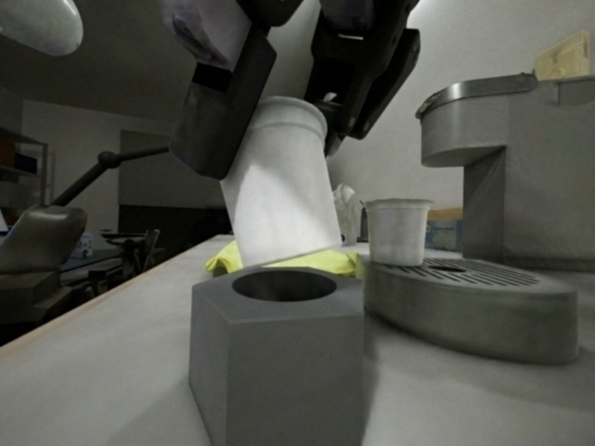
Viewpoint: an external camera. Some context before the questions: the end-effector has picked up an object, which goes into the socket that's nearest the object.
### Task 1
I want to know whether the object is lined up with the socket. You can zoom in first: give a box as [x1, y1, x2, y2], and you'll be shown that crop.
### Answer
[90, 90, 420, 420]
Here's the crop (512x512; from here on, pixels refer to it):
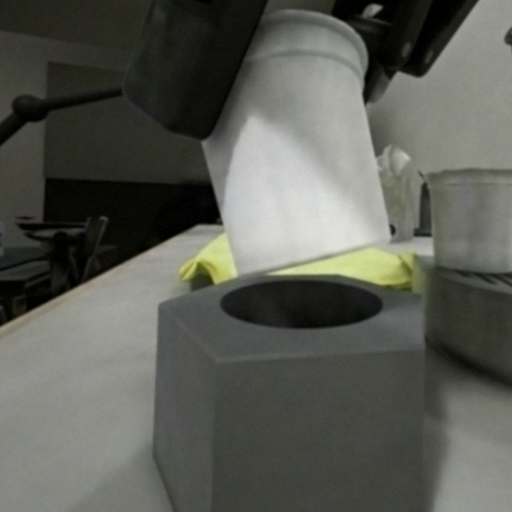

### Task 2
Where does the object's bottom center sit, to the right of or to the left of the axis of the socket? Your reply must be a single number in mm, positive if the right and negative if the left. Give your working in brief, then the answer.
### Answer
Bottom at [316, 260], socket at [302, 298]
Gap along the axis ≈ 10.3 mm
Pushed straight in, it lands at [315, 304]
Its miss has a component of 12.5 px to the right
Scale that way ≈ 4.12 px/mm
Offset = 12.5 / 4.12 = 3.0 mm
Answer: 3.0

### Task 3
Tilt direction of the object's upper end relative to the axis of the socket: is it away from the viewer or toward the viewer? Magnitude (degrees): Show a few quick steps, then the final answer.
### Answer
If it were straight, the object would be seen about 81° from end-on
It's seen about 89° from end-on
Its upper end leans 89 - 81 = 8° away from the viewer, so its bottom points toward the viewer
Answer: 8° away

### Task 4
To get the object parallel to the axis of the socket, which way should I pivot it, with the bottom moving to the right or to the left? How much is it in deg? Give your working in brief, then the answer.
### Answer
Bottom at [316, 260]
30 mm back along its center line: [288, 142]
If it were straight, that would be at [320, 133]
The difference has a component of 31.9 px to the left
At about 4.11 px/mm, that's 31.9 / 4.11 = 7.8 mm
Its upper end leans asin(7.8 / 30) = 15° that way, so its bottom points to the right
Answer: 15° left

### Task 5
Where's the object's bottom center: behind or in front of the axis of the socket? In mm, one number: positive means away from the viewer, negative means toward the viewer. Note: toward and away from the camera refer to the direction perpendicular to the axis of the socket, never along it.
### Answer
-5.0

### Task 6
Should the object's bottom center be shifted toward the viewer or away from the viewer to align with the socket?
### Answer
away

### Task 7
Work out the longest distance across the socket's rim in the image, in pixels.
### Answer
164

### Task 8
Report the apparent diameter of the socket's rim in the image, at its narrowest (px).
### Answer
49

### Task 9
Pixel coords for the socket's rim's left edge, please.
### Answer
[223, 296]

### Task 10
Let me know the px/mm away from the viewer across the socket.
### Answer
1.2

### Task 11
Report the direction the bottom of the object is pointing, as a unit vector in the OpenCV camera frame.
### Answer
[0.24, 0.96, -0.15]

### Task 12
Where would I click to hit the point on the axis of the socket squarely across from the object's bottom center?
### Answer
[304, 256]
